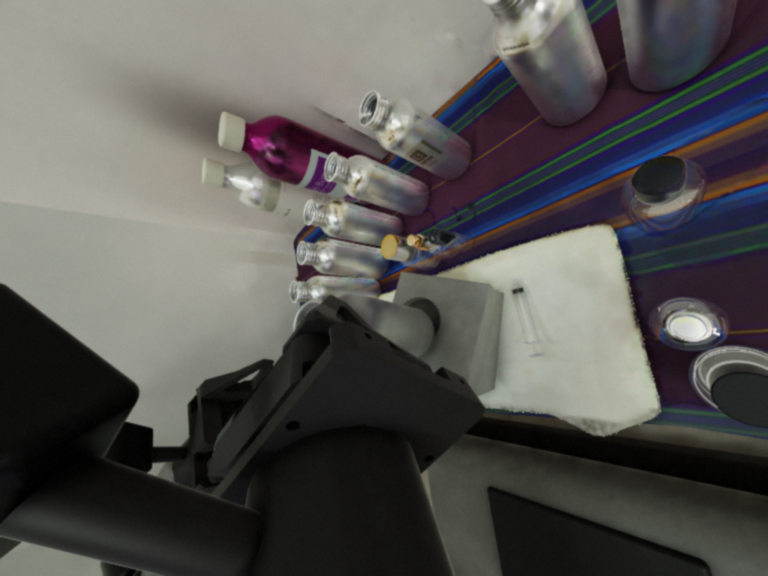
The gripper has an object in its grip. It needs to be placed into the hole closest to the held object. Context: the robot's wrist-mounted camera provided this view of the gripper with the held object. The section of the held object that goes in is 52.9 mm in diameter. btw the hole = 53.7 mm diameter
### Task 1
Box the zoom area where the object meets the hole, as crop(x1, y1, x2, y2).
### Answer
crop(350, 270, 460, 380)
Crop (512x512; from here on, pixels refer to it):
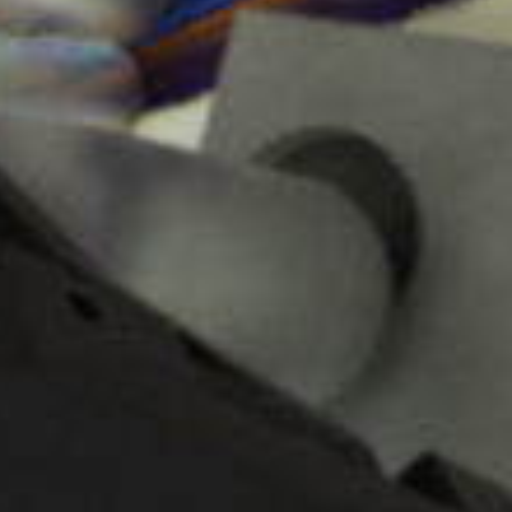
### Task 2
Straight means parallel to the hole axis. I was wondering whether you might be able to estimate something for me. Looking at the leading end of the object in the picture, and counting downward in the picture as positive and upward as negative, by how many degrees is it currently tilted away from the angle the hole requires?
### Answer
-5°
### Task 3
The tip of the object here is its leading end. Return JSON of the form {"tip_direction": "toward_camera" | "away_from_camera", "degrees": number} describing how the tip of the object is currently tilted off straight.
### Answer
{"tip_direction": "away_from_camera", "degrees": 4}
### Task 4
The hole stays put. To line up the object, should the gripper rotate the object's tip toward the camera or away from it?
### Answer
Rotate the tip 4° toward the camera.
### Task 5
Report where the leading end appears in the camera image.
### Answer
(289, 289)
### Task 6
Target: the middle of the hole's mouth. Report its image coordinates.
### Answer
(312, 235)
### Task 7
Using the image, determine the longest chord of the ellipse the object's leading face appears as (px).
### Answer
225 px
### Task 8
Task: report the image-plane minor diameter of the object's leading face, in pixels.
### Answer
202 px
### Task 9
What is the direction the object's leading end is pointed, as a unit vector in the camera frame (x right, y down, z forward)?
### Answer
[0.50, 0.15, 0.85]
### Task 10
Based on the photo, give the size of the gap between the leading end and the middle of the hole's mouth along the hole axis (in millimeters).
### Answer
4.3 mm
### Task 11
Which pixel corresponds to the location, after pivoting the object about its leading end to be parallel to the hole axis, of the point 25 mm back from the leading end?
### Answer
(238, 276)
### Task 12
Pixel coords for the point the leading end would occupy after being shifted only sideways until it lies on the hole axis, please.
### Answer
(304, 233)
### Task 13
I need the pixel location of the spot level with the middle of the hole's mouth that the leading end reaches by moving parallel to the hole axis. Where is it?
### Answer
(297, 291)
